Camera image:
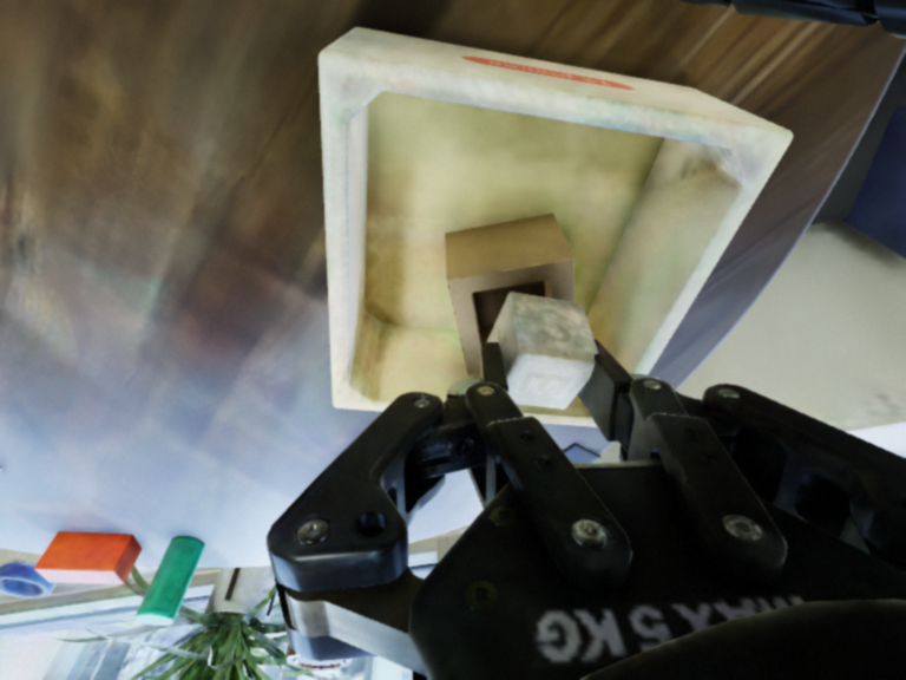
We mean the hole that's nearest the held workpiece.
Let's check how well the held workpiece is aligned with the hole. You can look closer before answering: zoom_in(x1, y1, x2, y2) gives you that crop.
zoom_in(420, 190, 640, 410)
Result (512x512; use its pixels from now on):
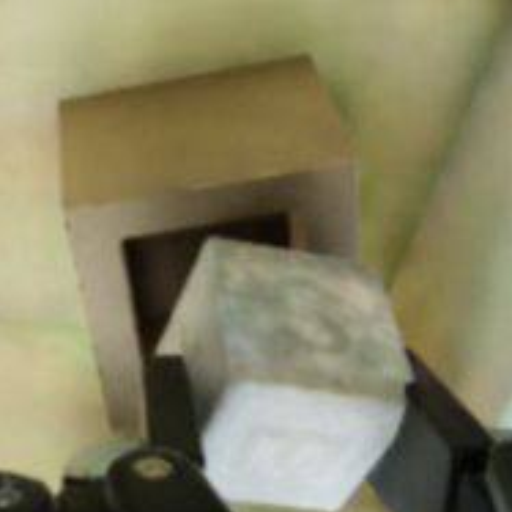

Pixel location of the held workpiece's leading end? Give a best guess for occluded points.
(260, 310)

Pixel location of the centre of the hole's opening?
(219, 297)

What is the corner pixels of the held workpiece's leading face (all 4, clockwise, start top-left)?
(207, 232), (378, 261), (305, 376), (151, 355)

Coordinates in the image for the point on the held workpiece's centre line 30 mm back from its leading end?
(290, 452)

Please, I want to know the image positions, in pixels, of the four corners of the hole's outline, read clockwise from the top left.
(117, 239), (305, 207), (311, 350), (143, 376)

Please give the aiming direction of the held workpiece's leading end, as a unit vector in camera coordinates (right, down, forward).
[-0.03, -0.75, 0.66]

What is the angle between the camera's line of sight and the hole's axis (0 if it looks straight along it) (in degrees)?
39 deg

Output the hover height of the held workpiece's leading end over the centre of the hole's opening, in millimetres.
6 mm

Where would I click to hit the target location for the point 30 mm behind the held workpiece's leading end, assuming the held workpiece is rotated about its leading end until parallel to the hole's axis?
(293, 434)

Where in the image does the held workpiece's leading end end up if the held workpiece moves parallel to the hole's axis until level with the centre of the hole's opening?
(254, 289)

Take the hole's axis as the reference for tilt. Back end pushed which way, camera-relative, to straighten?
Toward the camera.

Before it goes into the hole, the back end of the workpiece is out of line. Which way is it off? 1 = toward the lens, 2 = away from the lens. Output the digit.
2

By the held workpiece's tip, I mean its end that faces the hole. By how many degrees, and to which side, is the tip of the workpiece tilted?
2° to the right

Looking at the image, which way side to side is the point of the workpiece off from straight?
Right

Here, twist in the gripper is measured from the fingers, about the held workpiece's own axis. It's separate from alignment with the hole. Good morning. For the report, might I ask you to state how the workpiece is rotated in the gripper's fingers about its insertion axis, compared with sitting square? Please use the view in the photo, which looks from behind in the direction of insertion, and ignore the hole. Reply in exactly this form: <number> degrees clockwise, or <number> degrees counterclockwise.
14 degrees clockwise

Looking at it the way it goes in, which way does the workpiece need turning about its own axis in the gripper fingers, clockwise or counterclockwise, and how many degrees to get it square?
14° counterclockwise

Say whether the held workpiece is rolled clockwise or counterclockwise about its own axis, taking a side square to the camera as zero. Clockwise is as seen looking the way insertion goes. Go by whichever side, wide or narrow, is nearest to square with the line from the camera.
Clockwise

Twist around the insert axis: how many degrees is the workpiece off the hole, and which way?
24°, clockwise

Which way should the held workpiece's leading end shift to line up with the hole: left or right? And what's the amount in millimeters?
Left, 6 mm

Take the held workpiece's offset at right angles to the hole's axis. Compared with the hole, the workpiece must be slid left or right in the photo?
Left
